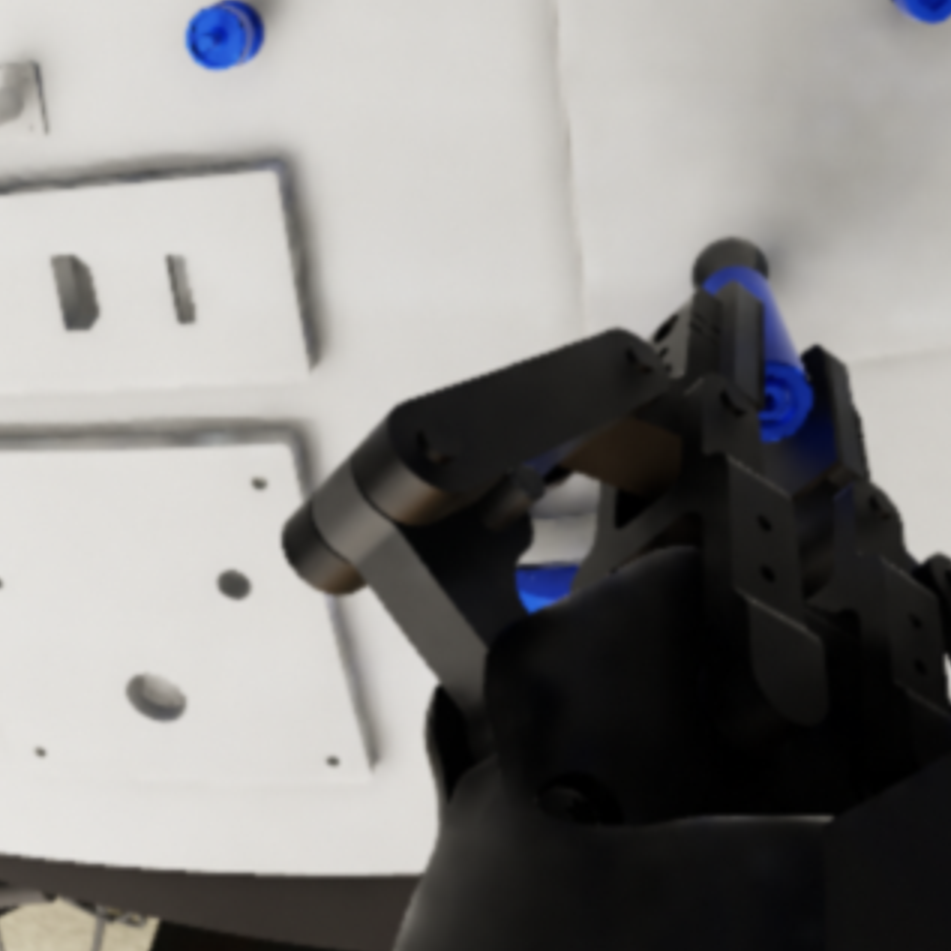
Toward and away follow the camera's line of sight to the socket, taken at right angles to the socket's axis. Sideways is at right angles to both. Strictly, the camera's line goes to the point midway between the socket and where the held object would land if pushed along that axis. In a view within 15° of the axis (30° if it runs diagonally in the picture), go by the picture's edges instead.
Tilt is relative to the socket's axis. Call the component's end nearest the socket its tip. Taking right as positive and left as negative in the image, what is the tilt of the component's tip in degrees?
3.9°
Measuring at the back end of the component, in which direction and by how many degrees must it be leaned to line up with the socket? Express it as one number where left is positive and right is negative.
-3.9°
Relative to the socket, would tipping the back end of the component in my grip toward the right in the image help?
Yes
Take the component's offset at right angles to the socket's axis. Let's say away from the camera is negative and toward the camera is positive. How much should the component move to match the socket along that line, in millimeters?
+4.9 mm
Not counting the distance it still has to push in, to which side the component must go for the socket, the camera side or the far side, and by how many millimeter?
To the camera side, 4.9 mm.
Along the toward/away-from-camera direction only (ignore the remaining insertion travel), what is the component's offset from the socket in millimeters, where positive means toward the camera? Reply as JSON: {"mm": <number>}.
{"mm": -4.9}
